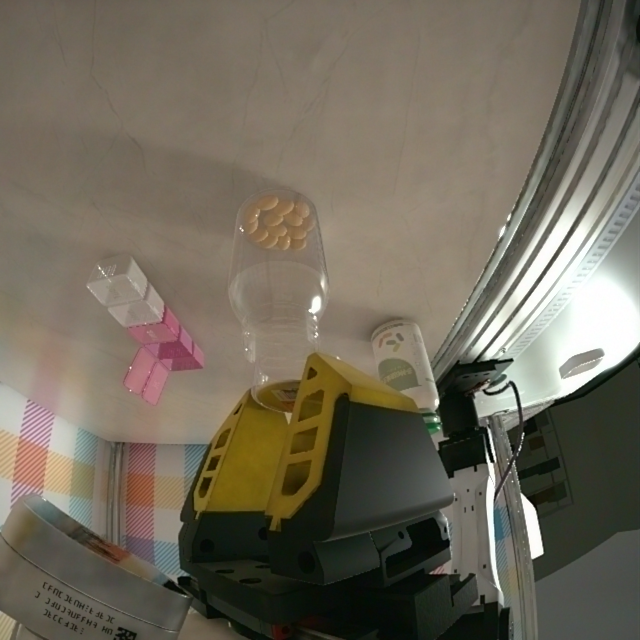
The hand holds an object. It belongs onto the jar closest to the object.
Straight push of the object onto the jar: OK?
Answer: Not yet. Tilt the object's back end 7 degrees to the right and 2 degrees further from the camera, pivoting on its leading end. Shift the object 8 mm to the left and 3 mm nearer to the camera. Then guide it straight on.
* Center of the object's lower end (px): [299, 367]
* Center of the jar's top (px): [281, 352]
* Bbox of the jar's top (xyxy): [242, 332, 319, 369]
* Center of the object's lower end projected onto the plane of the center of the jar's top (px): [298, 355]
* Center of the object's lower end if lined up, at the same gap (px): [281, 365]
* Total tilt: 8 degrees
